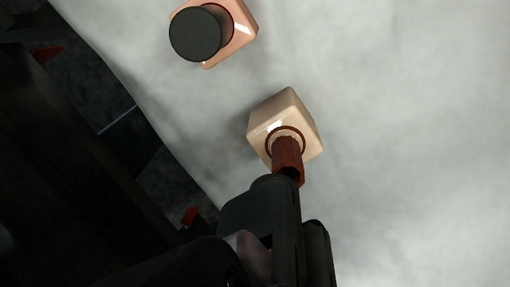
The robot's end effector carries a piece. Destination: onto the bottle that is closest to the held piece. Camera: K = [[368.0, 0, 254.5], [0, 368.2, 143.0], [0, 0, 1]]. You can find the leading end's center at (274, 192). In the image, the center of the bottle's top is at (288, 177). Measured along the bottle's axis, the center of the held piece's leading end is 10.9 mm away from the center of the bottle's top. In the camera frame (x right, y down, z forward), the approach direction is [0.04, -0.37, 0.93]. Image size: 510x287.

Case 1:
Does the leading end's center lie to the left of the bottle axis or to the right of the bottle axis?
Left

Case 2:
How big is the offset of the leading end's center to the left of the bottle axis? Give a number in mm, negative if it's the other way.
5.3

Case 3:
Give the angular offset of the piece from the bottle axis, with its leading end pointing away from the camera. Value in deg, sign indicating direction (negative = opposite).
-12

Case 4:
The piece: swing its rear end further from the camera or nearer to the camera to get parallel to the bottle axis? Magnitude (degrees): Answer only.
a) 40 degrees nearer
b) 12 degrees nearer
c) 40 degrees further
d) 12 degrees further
b
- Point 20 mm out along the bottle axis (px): (291, 206)
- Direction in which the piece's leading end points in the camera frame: [0.04, -0.56, 0.83]
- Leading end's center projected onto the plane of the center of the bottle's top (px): (273, 177)
